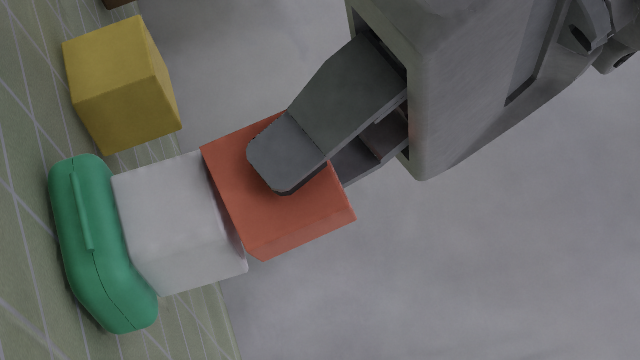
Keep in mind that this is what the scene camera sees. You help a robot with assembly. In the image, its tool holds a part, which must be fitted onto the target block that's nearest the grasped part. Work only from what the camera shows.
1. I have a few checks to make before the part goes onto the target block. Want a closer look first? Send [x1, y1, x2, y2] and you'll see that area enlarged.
[130, 110, 370, 350]
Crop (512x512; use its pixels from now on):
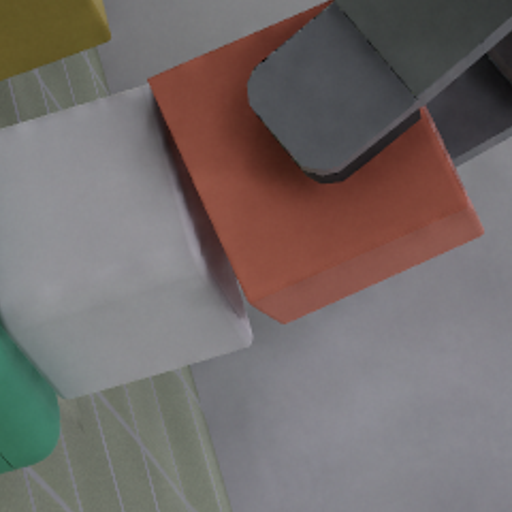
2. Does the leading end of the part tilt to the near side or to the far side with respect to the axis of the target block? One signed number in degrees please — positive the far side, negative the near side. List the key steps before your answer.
If it were straight, the part would be seen about 84° from end-on
It's seen about 86° from end-on
Its rear end leans 86 - 84 = 2° to the far side, so its leading end points to the near side
=> -2
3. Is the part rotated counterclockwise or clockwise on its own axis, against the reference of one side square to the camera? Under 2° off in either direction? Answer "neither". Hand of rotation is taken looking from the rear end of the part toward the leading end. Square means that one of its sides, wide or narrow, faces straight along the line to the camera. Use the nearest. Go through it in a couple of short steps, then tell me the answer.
Across its leading end, its midline runs from [165, 99] to [264, 316]
Square to the camera, that would run from [162, 96] to [266, 317]
So it's rolled about 11° clockwise
=> clockwise
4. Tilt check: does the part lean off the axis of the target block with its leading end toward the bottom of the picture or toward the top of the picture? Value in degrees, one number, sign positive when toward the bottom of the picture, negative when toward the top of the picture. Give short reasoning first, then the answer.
Leading end at [214, 207]
30 mm back along its center line: [401, 119]
If it were straight, that would be at [408, 136]
The difference has a component of 18.6 px toward the top of the picture
At about 6.89 px/mm, that's 18.6 / 6.89 = 2.7 mm
Its rear end leans asin(2.7 / 30) = 5° that way, so its leading end points toward the bottom of the picture
=> 5
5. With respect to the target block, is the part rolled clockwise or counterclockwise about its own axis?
counterclockwise
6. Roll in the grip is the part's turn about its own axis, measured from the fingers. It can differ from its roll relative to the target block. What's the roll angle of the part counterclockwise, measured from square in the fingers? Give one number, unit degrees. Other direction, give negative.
0
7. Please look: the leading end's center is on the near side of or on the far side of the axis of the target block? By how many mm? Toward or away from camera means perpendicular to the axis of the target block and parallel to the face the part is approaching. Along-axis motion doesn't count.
Can't tell exactly from this view: somewhere between 4.0 mm to the near side and 9.0 mm to the far side. I'd look again from closer, or from another side.
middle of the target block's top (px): [204, 213]
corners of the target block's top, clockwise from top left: [146, 69], [205, 170], [260, 352], [202, 261]
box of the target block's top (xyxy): [146, 69, 260, 352]
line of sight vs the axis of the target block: 84°
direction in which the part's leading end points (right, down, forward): [-0.90, 0.43, 0.00]
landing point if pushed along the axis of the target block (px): [202, 211]
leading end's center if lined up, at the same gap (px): [216, 208]
